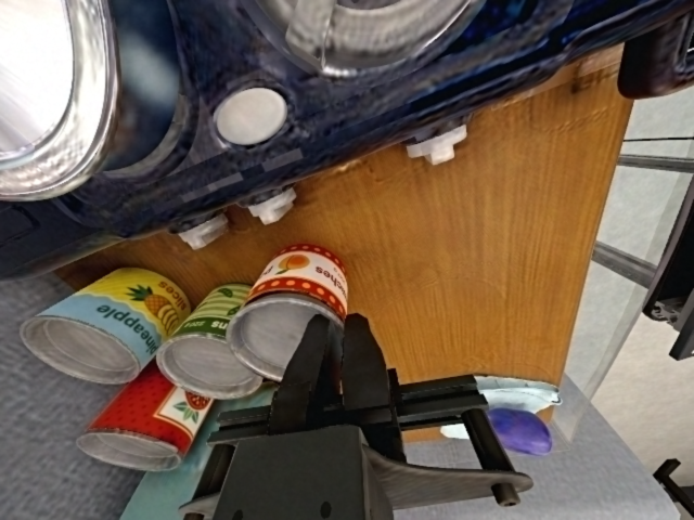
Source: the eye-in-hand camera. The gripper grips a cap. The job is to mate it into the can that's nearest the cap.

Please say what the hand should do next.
Move the cap 1.4 mm left and 3.7 mm to the far side. Then slide it straight in.
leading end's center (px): (293, 334)
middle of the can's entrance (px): (292, 331)
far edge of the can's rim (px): (282, 362)
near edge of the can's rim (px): (303, 292)
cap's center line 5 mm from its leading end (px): (291, 341)
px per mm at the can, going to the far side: 1.1
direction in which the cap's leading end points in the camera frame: [0.01, -0.49, 0.87]
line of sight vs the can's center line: 50 deg
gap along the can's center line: 4.8 mm
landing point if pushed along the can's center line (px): (295, 328)
